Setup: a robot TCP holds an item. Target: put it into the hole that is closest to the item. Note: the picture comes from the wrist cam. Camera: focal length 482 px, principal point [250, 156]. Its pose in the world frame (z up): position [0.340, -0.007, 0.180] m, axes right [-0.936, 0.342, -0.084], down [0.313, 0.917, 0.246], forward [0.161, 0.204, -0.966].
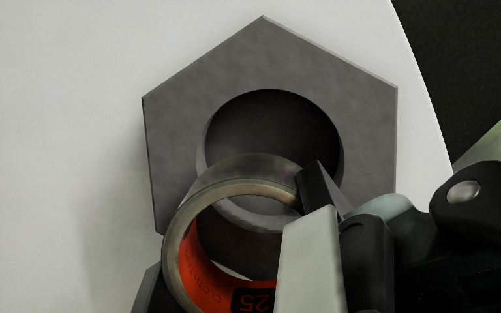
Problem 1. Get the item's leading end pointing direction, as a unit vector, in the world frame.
[0.01, 0.00, -1.00]
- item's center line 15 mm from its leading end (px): [252, 246]
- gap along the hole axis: 8.6 mm
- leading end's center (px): [256, 225]
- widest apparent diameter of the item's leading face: 150 px
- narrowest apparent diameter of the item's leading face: 140 px
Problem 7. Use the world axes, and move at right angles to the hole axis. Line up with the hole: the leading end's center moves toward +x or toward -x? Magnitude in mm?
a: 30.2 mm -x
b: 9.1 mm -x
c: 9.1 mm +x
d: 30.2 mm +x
b
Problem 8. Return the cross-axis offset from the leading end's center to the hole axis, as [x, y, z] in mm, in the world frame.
[-9.1, -14.9, 0.0]
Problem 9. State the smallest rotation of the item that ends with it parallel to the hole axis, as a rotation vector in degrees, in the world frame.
[0, 1, 0]
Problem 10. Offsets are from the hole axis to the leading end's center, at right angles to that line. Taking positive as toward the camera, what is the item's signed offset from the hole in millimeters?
-17.5 mm
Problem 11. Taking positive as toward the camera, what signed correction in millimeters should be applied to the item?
+17.5 mm
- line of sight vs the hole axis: 15°
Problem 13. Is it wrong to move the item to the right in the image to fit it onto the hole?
No
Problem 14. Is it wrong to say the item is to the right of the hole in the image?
Yes
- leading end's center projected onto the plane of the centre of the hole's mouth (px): [258, 215]
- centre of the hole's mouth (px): [269, 163]
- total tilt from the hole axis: 1°
